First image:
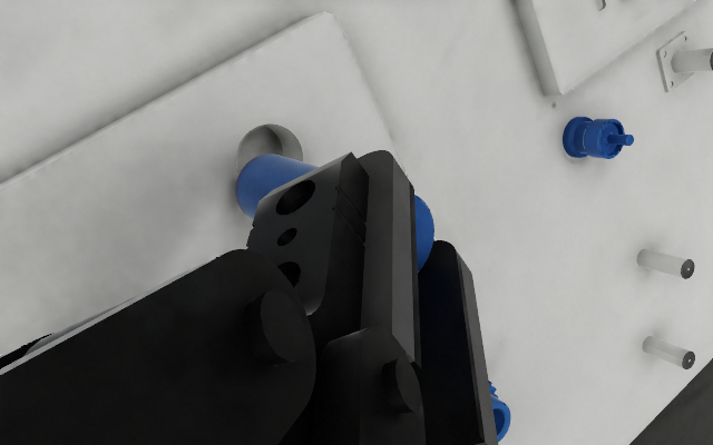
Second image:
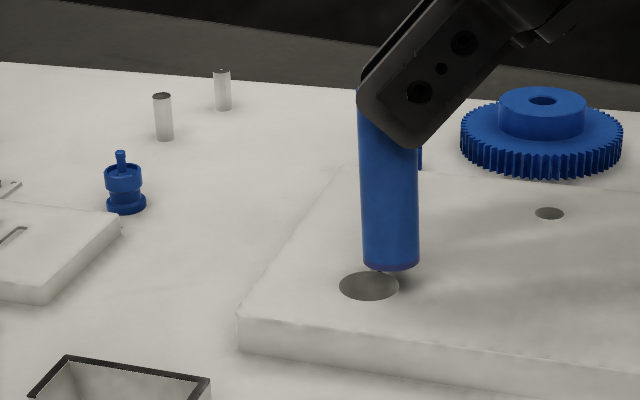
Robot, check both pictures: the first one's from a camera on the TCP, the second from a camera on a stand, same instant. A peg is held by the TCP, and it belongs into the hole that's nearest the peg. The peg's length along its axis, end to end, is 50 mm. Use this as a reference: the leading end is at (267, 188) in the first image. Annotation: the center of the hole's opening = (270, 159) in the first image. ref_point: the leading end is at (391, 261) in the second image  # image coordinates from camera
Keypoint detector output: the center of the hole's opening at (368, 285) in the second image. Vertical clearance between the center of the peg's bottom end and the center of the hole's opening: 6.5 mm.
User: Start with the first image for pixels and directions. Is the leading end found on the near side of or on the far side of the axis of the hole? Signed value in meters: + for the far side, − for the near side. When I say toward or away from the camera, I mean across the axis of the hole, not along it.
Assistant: -0.001

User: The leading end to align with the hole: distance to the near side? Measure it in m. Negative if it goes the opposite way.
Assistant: -0.001

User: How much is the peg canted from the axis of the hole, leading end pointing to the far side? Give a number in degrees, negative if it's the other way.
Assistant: -6

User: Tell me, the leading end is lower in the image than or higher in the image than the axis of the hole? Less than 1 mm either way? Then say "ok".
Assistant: Lower

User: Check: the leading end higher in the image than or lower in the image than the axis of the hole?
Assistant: Lower

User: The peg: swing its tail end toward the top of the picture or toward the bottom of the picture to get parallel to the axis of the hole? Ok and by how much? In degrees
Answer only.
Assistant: Up, 1 degree
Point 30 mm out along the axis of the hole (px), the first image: (322, 172)
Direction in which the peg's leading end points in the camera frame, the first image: [-0.54, -0.22, 0.81]
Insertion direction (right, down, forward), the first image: [-0.47, -0.18, 0.87]
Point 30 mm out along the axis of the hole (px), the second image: (368, 189)
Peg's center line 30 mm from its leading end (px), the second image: (388, 159)
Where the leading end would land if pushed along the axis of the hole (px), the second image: (391, 281)
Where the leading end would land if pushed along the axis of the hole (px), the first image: (258, 184)

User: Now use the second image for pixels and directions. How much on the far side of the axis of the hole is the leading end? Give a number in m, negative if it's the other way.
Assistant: 0.002

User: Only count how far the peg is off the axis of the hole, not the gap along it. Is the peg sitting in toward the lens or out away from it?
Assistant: out

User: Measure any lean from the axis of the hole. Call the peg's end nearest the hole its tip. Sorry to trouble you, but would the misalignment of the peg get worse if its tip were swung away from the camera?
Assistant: No

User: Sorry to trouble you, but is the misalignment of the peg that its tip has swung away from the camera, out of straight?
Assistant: No
